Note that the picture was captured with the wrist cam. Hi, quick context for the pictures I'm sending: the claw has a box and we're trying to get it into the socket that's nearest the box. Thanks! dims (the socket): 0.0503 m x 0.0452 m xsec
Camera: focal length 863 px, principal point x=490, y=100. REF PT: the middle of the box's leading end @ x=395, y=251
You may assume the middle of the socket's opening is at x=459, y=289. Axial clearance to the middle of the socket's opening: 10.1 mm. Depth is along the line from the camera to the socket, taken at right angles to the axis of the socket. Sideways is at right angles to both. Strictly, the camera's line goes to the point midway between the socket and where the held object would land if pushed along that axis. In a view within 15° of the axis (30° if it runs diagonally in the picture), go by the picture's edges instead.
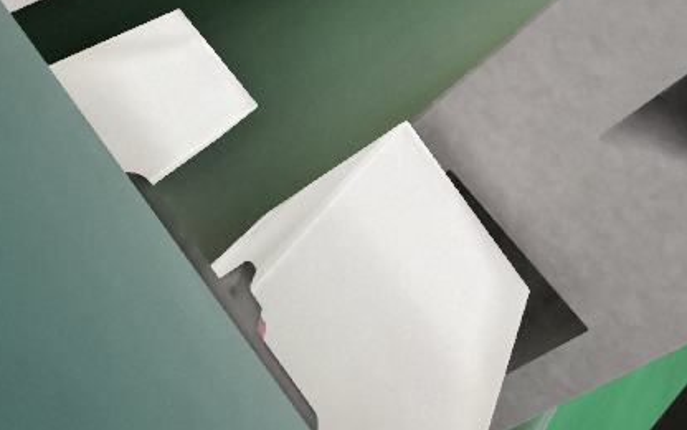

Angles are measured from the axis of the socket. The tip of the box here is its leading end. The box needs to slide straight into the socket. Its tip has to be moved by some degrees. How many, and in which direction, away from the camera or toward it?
14 degrees, toward the camera.

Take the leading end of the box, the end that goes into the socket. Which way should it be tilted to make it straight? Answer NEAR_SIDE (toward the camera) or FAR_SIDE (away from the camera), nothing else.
NEAR_SIDE

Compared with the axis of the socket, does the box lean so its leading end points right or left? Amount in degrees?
Left, 6°

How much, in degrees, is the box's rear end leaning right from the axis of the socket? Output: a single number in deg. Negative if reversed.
6

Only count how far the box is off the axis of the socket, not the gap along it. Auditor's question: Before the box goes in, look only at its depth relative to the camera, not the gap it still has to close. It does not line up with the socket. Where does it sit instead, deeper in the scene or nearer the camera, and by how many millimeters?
Nearer the camera, 5.6 mm

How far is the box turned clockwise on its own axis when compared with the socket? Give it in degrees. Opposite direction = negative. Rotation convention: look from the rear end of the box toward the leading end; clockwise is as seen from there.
7

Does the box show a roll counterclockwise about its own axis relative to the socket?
No

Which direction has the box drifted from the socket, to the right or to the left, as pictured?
It has drifted to the left.

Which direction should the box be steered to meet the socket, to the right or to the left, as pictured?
It should be steered to the right.
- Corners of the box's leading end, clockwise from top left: x=265, y=213, x=406, y=120, x=530, y=291, x=385, y=371
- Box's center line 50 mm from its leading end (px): x=315, y=373
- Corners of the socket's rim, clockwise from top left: x=342, y=252, x=450, y=168, x=589, y=330, x=468, y=395
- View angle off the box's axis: 31°
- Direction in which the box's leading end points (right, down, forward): [0.19, -0.28, 0.94]
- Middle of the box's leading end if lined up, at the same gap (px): x=441, y=313
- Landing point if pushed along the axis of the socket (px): x=415, y=230
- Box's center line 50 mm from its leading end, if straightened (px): x=266, y=393
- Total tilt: 15°
